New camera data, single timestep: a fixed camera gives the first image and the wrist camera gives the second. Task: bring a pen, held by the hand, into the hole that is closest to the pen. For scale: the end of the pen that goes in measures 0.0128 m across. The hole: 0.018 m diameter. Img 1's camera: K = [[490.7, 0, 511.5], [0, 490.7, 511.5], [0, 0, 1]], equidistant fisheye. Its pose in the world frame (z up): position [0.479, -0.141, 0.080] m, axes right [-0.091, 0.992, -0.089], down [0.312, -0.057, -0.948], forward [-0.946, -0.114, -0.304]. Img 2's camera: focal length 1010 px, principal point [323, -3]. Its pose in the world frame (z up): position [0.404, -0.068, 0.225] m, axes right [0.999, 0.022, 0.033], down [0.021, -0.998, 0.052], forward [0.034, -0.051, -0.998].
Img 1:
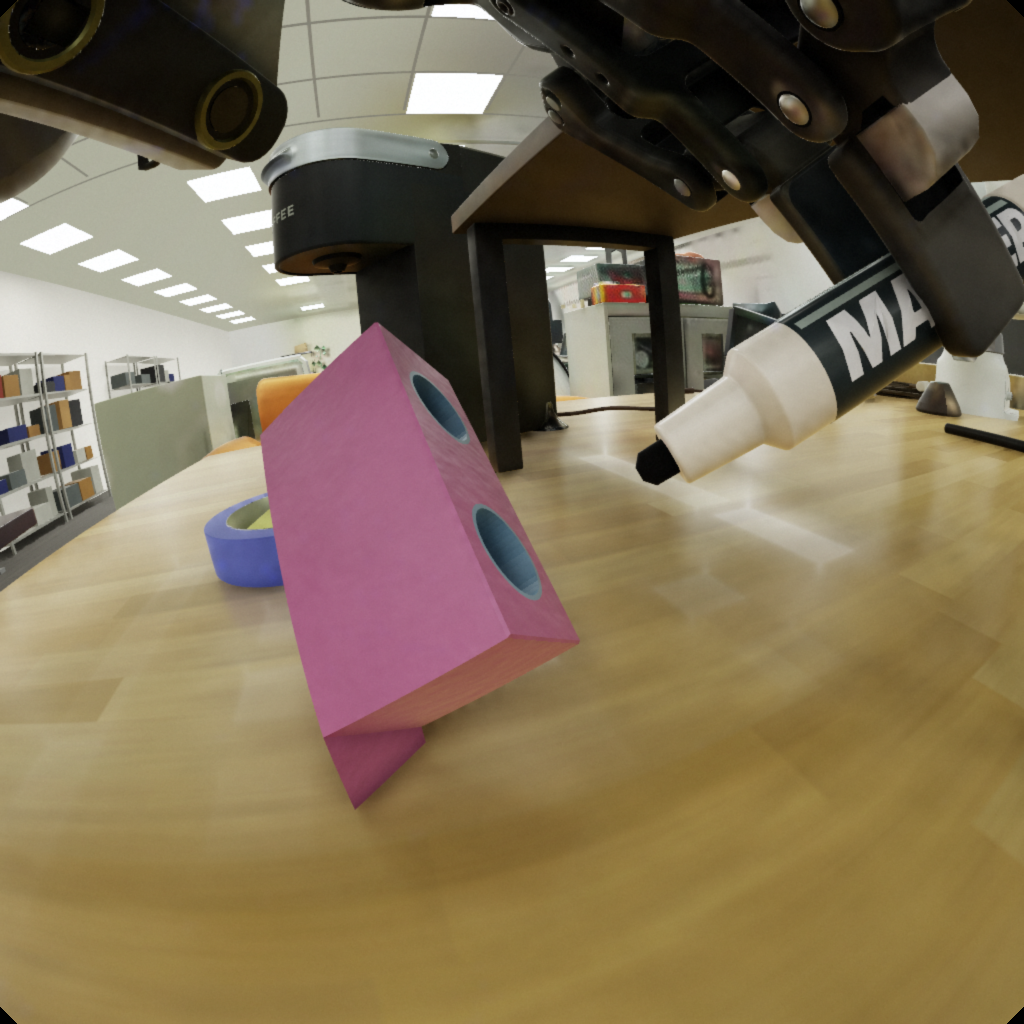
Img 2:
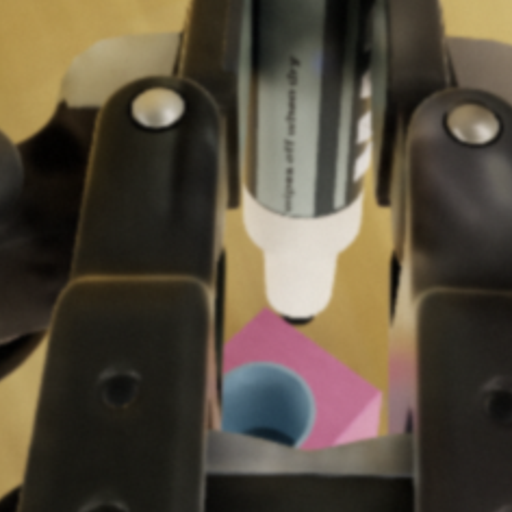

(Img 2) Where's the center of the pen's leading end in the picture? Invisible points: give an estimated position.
[297, 317]
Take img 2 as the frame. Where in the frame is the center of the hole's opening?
[260, 409]
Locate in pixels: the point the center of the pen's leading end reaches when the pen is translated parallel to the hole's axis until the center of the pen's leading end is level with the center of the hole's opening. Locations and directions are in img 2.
[294, 410]
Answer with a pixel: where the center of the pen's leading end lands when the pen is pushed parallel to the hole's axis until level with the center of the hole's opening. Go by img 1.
[504, 564]
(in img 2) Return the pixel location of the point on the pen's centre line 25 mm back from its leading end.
[302, 205]
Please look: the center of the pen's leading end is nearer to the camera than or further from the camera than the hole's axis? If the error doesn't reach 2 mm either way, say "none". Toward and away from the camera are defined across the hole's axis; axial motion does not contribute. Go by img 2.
none
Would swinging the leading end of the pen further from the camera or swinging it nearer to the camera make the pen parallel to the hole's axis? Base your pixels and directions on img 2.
Further
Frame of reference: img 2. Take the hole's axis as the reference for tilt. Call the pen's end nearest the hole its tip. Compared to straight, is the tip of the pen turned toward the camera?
Yes
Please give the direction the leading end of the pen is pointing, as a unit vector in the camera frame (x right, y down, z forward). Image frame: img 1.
[-0.82, 0.51, 0.26]
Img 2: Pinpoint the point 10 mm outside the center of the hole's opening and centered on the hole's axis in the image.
[260, 376]
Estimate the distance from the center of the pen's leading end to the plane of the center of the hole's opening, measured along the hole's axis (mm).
26 mm
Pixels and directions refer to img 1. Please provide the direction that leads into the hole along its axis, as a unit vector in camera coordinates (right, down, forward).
[-0.79, 0.55, 0.26]
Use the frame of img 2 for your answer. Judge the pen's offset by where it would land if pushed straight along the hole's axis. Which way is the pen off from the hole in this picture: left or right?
right
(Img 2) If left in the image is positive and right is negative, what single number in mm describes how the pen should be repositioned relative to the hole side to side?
+6 mm
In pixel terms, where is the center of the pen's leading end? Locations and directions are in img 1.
[639, 474]
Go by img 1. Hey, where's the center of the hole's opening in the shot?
[508, 550]
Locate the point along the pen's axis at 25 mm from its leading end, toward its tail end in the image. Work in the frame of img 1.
[771, 392]
